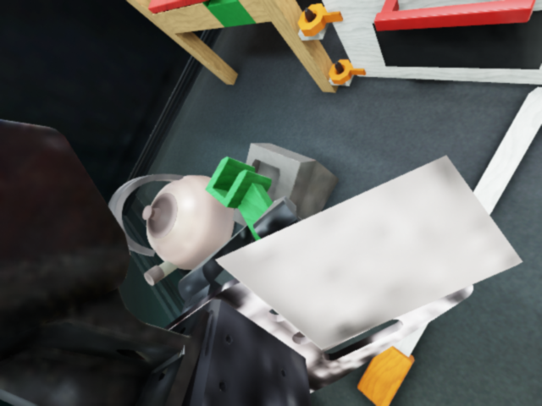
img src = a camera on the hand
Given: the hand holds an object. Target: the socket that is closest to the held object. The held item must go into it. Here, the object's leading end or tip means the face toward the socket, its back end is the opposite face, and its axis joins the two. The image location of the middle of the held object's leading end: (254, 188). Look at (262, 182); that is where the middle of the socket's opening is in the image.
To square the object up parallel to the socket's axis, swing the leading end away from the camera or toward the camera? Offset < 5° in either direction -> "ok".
toward
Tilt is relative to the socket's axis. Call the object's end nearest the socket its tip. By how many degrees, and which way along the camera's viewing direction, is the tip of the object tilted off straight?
7° away from the camera
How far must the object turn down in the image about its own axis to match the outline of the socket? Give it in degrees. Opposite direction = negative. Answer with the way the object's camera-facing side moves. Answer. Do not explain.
-10
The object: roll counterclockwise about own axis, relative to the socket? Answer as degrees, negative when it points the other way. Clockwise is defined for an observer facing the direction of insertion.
-10
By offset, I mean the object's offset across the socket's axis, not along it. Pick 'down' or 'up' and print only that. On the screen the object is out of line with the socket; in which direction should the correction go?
up
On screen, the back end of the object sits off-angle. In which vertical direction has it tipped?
Up
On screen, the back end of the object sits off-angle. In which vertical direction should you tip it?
Down
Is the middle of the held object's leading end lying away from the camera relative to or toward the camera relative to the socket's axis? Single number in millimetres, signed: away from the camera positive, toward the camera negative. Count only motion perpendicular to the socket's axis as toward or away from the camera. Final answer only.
-1
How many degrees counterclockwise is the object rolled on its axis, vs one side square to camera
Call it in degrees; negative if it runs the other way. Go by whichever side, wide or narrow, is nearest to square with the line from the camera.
-20
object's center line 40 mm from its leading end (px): (225, 180)
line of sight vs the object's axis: 31°
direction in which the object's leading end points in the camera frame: [0.45, 0.08, 0.89]
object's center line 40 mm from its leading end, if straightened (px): (222, 196)
